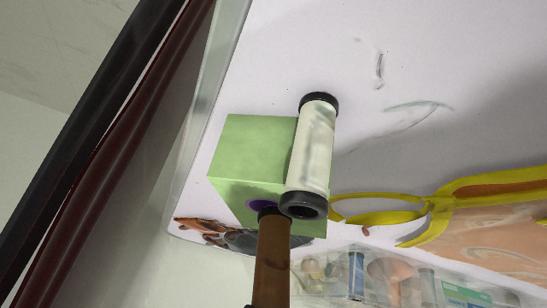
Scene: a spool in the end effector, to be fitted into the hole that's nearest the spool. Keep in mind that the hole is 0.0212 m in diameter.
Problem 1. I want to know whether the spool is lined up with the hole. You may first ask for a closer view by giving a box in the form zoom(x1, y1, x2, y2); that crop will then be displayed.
zoom(160, 128, 340, 308)
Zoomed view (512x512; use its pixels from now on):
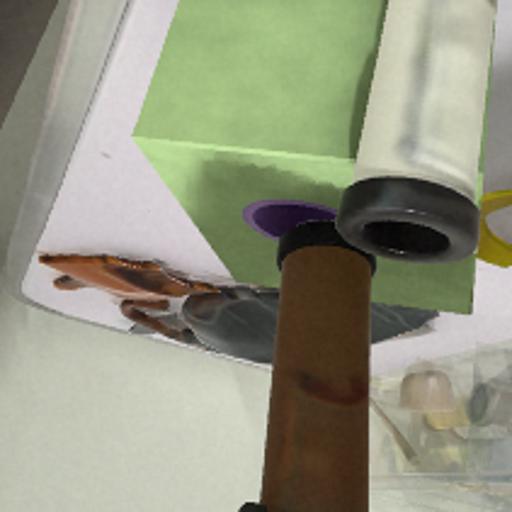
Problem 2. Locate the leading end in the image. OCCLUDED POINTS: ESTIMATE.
(327, 245)
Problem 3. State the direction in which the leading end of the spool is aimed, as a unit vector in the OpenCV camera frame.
[0.05, -0.73, 0.68]
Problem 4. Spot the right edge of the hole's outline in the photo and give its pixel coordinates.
(362, 238)
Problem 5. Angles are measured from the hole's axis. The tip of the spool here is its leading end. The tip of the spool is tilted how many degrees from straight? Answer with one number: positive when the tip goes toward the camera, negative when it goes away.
-12°
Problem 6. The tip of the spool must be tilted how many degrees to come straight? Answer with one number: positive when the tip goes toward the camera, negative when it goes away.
+12°
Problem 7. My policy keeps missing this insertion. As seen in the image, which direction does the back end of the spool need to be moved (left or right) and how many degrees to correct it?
Left, 6 degrees
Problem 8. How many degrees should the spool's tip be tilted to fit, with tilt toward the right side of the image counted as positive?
6°
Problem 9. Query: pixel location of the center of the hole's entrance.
(307, 227)
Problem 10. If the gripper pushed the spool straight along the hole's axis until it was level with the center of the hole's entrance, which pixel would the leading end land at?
(330, 230)
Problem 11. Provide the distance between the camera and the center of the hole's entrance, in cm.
14.9 cm
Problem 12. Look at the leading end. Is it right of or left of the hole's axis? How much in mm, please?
4.5 mm right
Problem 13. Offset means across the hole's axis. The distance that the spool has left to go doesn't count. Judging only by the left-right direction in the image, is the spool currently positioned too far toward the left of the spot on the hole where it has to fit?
No
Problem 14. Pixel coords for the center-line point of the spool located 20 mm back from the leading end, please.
(321, 349)
